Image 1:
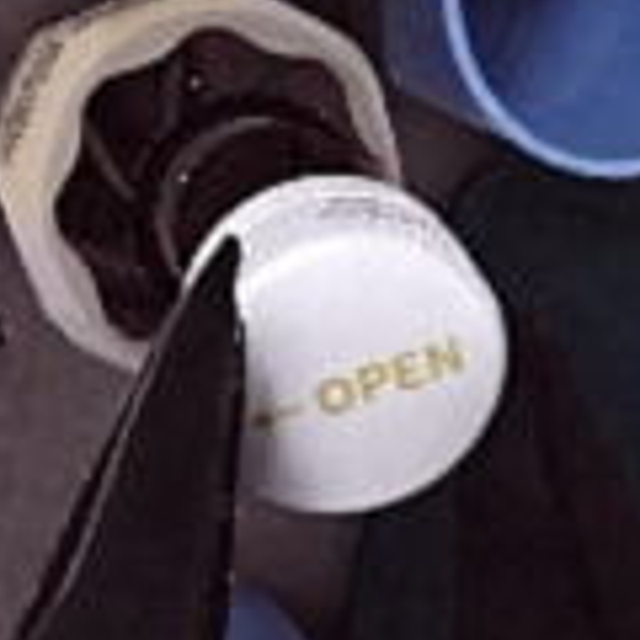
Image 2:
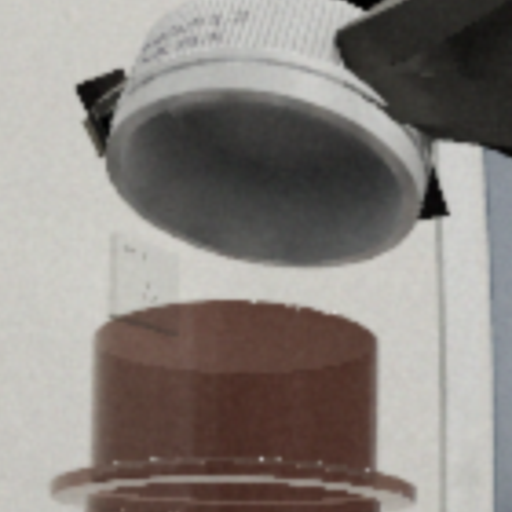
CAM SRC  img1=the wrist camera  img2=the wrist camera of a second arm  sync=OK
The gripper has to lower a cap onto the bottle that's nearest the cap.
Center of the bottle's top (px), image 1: (277, 230)
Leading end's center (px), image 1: (324, 311)
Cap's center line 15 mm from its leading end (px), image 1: (355, 384)
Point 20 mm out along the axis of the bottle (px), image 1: (325, 259)
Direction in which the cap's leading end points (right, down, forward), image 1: [-0.18, -0.41, 0.89]
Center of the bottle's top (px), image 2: (236, 340)
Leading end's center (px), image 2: (260, 189)
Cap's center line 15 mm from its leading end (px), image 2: (288, 82)
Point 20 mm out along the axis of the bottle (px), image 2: (239, 142)
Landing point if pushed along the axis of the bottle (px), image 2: (257, 356)
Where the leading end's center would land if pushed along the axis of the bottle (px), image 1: (282, 279)

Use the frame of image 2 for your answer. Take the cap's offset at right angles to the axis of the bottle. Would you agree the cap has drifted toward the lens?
No

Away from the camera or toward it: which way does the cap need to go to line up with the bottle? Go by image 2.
toward

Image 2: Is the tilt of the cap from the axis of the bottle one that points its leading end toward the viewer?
Yes

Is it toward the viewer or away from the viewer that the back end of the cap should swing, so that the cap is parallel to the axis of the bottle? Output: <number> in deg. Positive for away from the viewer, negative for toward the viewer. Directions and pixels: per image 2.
-11

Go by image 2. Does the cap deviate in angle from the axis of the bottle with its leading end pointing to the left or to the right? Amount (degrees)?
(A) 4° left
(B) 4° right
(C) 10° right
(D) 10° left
D

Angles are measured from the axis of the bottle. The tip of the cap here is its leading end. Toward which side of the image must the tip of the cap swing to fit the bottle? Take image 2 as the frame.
Right
